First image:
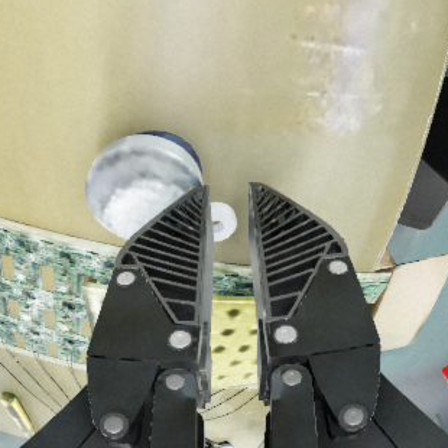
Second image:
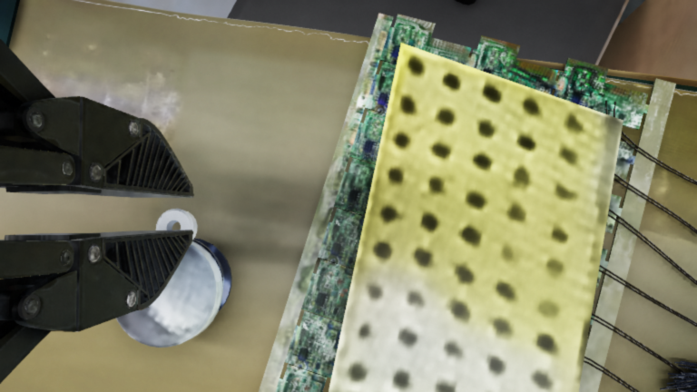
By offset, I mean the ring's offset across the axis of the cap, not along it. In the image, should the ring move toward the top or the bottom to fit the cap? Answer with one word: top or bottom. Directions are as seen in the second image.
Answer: bottom
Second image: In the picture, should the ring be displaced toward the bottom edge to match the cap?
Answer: Yes
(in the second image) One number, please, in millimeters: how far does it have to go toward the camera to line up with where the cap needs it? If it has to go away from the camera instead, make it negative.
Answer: -9.8 mm
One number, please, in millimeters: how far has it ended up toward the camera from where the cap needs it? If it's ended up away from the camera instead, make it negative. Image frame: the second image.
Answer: +9.8 mm
